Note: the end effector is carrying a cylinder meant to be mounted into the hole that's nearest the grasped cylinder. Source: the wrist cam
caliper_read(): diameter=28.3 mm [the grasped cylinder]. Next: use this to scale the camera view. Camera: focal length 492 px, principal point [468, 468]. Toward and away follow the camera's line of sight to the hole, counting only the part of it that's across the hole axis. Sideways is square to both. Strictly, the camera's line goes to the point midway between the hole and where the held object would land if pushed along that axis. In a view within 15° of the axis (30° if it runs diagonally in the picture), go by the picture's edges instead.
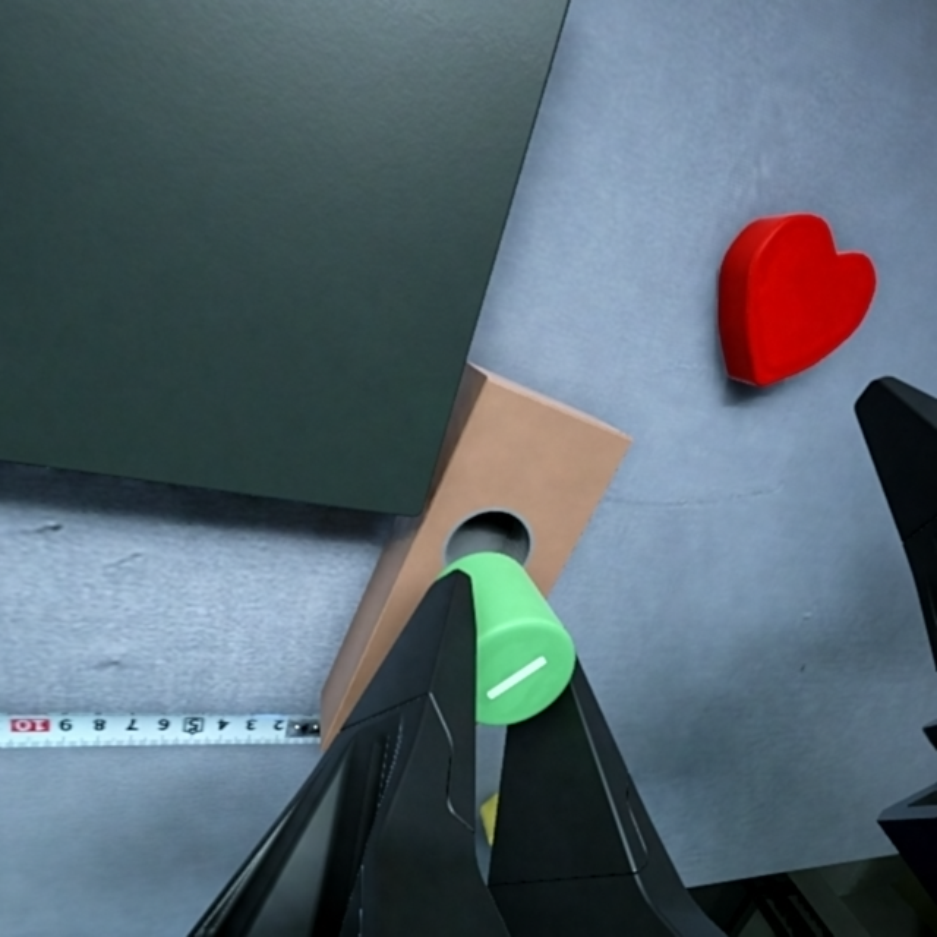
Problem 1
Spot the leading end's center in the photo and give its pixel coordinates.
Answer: [477, 597]
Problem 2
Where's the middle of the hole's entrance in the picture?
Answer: [488, 550]
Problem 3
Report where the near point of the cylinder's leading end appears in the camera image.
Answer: [456, 558]
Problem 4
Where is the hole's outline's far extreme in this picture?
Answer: [504, 582]
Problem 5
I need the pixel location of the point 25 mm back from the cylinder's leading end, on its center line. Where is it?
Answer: [510, 666]
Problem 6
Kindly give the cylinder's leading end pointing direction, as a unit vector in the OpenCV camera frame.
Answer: [-0.28, -0.36, 0.89]
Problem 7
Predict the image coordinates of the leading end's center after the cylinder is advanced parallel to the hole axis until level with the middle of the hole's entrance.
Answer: [451, 540]
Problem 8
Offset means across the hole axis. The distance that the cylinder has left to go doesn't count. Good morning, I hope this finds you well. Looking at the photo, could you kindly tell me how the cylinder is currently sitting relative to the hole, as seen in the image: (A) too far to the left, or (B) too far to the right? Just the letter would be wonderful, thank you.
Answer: A
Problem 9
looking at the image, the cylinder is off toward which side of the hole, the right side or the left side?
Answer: the left side
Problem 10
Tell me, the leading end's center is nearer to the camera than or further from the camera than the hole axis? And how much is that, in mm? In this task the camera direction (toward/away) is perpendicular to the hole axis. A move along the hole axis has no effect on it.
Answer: nearer, 10 mm
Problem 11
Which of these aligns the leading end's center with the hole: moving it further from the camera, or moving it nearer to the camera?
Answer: further
